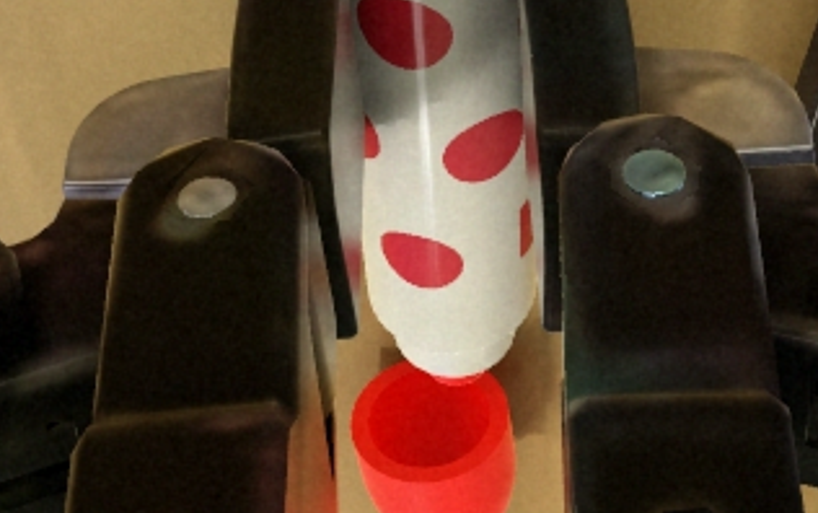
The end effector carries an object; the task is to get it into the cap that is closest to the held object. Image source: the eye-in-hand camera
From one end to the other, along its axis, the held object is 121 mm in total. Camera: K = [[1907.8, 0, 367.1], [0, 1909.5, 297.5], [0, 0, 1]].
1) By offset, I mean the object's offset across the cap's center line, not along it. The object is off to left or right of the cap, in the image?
Right
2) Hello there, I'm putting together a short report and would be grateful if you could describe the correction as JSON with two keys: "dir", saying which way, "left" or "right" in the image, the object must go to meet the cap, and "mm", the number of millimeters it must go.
{"dir": "left", "mm": 4.0}
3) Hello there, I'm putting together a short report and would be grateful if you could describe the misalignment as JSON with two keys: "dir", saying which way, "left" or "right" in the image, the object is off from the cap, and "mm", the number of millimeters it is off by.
{"dir": "right", "mm": 4.0}
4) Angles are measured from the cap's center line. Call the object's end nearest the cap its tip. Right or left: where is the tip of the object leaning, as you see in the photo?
left
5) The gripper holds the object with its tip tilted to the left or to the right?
The tip is tilted to the left.
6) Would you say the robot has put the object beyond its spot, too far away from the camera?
Yes
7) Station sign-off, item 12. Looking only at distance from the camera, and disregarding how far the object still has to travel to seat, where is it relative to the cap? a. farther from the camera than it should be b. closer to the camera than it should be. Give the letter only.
a
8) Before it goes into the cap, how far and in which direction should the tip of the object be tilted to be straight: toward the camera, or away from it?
7° toward the camera
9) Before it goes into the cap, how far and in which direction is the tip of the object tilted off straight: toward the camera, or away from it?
7° away from the camera
